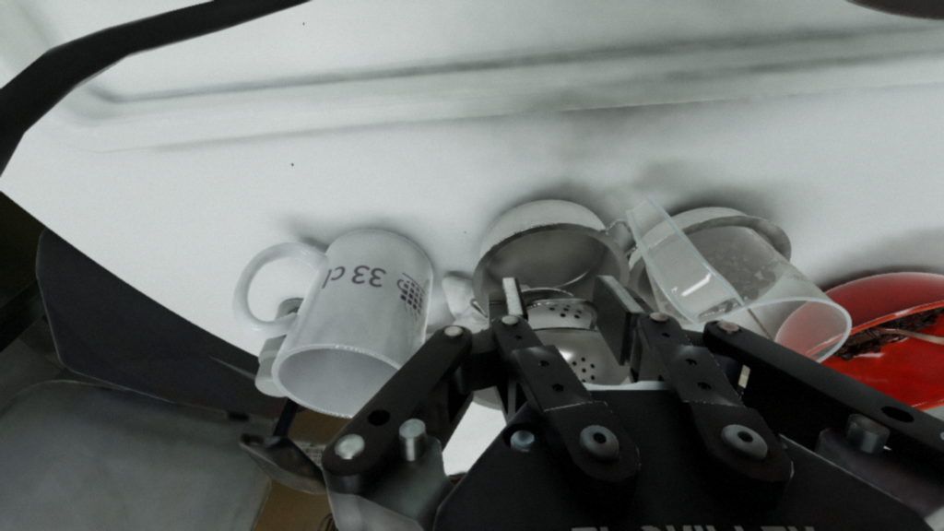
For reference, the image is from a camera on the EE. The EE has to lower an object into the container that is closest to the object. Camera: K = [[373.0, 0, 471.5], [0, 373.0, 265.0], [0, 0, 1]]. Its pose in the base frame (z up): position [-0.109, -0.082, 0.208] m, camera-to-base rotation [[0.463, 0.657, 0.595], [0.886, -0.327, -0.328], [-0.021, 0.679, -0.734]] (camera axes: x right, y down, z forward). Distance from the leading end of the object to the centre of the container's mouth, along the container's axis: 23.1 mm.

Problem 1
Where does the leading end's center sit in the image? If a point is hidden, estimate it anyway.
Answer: (536, 316)
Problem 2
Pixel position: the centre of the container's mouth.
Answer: (549, 285)
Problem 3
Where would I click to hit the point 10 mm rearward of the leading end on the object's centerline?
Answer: (538, 330)
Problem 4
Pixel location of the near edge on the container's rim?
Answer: (541, 231)
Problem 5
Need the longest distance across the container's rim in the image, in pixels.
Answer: 142
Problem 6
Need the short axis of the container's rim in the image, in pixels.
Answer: 97
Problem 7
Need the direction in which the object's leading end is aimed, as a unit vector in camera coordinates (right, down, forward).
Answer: [0.00, -0.75, 0.66]
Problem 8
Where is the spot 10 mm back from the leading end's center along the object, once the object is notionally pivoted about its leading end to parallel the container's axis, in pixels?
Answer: (538, 329)
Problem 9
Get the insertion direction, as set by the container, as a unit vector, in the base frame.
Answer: [0.00, 0.00, -1.00]
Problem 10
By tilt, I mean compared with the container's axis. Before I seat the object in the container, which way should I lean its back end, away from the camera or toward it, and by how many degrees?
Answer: Toward the camera, by 6 degrees.
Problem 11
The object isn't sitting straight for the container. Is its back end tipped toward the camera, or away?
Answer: Away
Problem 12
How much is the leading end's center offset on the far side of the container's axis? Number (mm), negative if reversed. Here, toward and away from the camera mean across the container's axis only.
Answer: +0.7
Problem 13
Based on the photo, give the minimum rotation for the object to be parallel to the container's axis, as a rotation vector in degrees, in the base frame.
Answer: [-1, -6, 0]
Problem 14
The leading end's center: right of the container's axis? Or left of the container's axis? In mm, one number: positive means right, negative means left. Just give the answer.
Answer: -11.0
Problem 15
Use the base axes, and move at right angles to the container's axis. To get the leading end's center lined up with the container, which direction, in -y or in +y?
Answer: +y
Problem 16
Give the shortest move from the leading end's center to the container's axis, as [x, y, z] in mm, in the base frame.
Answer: [2.1, 10.8, 0.0]
